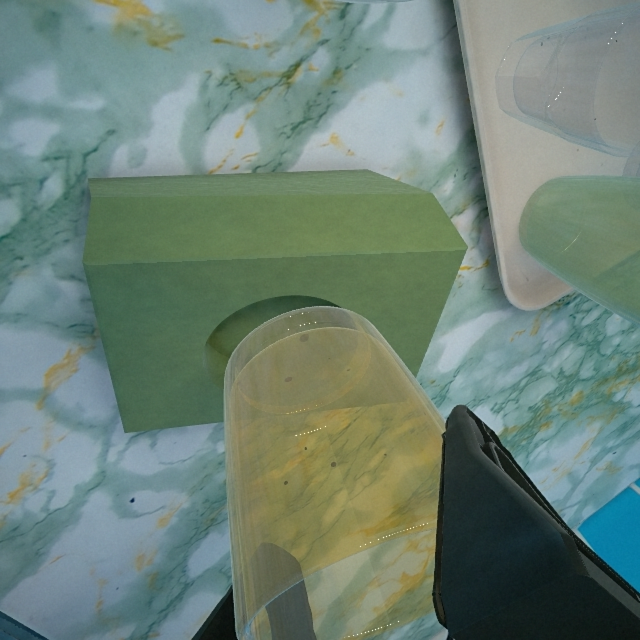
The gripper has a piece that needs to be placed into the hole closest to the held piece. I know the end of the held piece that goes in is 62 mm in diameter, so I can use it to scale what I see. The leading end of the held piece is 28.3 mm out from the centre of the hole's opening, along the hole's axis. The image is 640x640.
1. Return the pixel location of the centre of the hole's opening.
(282, 353)
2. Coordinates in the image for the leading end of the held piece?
(302, 361)
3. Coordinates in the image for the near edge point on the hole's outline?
(268, 298)
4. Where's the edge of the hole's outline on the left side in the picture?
(205, 371)
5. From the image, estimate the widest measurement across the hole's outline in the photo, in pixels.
157 px
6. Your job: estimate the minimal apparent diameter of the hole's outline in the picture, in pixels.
102 px
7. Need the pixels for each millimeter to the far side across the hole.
1.5
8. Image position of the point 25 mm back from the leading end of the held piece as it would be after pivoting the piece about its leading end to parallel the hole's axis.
(318, 421)
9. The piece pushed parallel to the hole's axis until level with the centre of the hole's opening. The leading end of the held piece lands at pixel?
(288, 306)
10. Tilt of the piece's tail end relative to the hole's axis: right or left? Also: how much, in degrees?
right, 4°
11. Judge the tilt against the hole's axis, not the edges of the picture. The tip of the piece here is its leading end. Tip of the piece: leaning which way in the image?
Left
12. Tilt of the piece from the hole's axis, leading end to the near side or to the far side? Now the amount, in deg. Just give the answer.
0°
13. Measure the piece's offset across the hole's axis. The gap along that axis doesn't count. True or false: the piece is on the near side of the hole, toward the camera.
True
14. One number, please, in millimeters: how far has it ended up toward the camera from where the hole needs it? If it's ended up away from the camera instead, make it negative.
+26.6 mm
